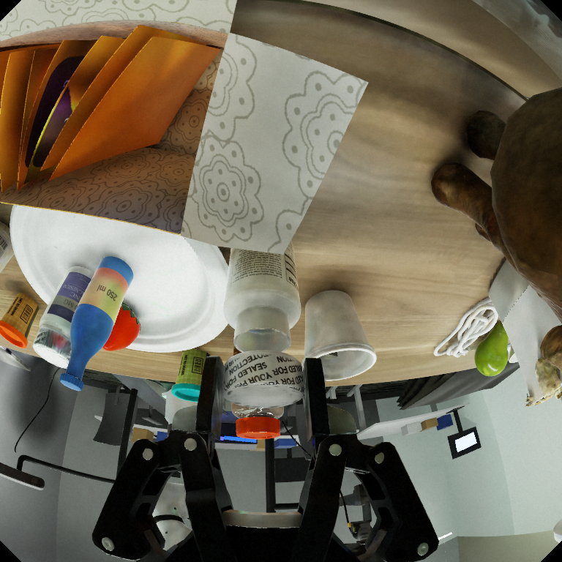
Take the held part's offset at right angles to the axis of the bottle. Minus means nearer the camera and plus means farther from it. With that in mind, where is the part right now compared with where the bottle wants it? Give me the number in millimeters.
-2.2 mm
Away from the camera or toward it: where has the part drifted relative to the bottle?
Toward it
